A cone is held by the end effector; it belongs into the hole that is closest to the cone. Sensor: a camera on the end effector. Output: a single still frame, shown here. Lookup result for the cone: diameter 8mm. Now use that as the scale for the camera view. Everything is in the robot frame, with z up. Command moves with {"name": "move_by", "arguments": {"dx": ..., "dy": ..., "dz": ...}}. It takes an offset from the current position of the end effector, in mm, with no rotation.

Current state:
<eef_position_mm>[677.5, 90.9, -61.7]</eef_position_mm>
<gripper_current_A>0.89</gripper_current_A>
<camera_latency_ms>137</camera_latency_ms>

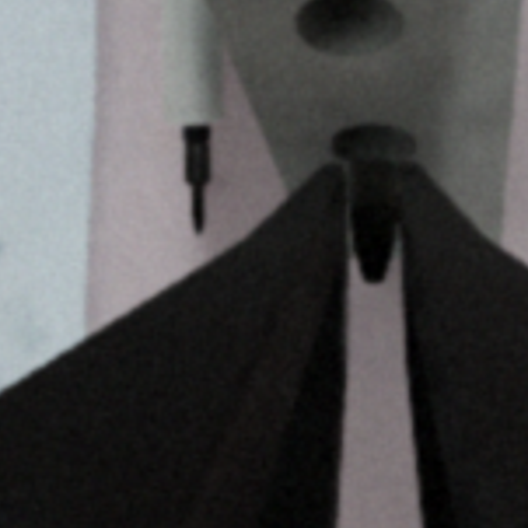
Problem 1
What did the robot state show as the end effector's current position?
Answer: [677.5, 90.9, -61.7]

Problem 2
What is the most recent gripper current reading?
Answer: 0.89 A
